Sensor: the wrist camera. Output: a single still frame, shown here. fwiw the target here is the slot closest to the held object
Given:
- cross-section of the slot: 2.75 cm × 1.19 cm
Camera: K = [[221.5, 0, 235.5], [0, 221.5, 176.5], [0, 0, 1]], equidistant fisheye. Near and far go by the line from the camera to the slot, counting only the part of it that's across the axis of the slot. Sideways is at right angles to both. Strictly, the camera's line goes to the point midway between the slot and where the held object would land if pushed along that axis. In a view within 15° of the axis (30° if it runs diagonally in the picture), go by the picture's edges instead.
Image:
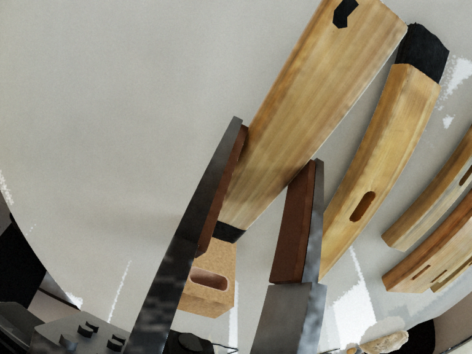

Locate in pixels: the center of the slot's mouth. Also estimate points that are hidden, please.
(209, 279)

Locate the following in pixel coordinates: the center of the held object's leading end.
(216, 231)

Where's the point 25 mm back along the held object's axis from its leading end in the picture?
(232, 209)

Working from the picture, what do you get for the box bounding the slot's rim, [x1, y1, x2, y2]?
[190, 267, 227, 290]

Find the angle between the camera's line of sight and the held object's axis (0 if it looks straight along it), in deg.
33°

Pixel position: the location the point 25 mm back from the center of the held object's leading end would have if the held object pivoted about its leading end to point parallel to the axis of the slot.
(235, 204)

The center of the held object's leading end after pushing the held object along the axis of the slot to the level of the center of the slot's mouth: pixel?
(195, 259)

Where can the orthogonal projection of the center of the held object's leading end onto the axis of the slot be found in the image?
(233, 254)

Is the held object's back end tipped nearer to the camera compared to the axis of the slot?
Yes

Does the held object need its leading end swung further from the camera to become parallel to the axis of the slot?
No

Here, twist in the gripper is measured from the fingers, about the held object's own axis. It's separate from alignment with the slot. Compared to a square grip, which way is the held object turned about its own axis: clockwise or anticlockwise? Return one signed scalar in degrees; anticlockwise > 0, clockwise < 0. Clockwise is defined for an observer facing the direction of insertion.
1

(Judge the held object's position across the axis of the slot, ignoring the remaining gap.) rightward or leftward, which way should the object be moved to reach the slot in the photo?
rightward

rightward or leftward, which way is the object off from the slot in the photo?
leftward

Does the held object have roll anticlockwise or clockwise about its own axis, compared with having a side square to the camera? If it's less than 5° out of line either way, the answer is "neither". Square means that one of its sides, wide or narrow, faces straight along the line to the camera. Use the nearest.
Anticlockwise

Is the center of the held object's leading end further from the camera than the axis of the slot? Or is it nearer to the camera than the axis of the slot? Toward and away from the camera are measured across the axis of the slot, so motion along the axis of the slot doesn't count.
Further

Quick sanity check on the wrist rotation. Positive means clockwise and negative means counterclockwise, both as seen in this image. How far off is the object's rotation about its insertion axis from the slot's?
3°

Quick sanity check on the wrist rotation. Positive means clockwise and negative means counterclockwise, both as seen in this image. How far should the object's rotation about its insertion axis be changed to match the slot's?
-3°
